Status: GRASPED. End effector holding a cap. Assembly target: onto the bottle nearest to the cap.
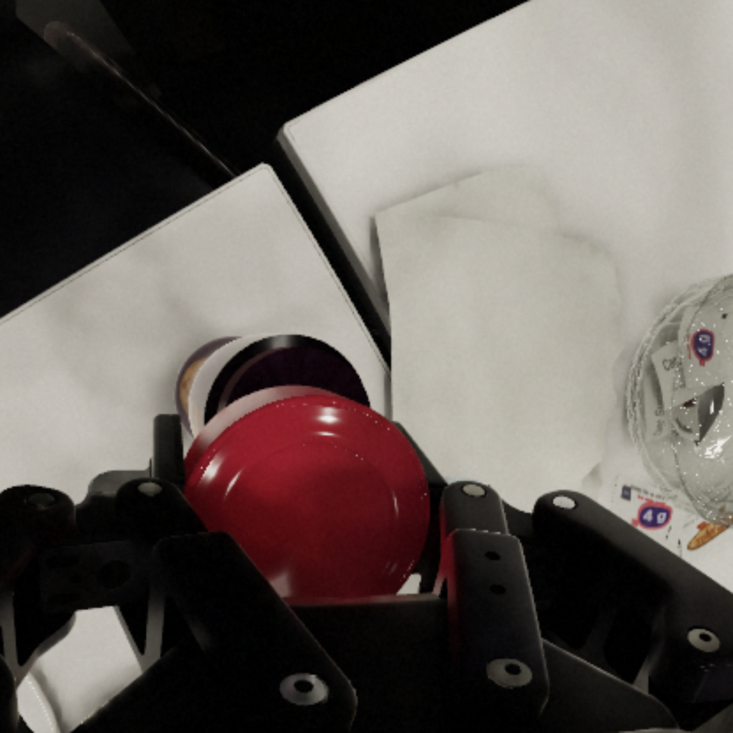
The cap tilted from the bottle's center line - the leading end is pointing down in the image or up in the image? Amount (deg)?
2 degrees up
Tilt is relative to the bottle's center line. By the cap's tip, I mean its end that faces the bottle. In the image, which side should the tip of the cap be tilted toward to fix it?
Left
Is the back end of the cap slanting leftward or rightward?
It slants leftward.
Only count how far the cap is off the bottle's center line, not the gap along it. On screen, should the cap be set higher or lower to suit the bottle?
higher
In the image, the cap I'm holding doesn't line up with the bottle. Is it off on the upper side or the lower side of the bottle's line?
lower
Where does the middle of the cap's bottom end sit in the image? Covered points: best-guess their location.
[289, 497]
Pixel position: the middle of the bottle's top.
[299, 425]
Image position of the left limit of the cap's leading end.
[175, 499]
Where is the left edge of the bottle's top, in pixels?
[221, 426]
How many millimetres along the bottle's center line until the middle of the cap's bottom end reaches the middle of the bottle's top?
35 mm
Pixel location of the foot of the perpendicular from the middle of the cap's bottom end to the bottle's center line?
[341, 443]
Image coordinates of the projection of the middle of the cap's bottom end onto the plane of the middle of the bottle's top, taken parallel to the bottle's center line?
[256, 468]
